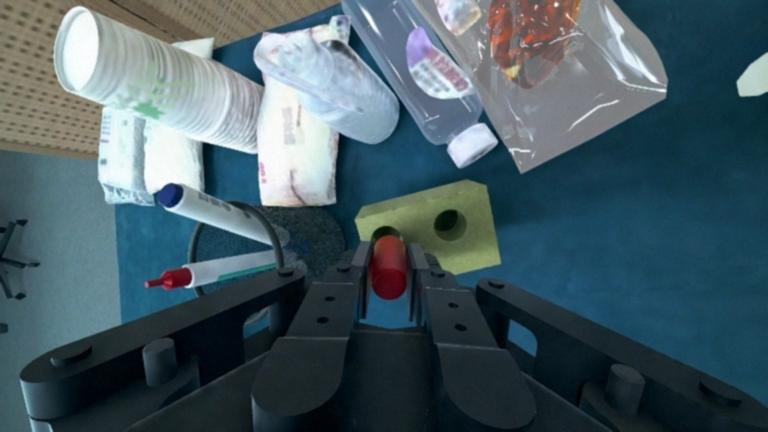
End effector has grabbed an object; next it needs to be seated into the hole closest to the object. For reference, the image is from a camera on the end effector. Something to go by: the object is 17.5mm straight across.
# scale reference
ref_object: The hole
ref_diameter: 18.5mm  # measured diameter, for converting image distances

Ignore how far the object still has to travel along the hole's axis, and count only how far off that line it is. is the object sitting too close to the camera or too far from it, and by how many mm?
too far from the camera, 3.5 mm
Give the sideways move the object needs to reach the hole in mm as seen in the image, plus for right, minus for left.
-2.0 mm
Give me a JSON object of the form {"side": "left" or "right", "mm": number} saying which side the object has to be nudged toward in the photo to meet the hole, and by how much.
{"side": "left", "mm": 2.0}
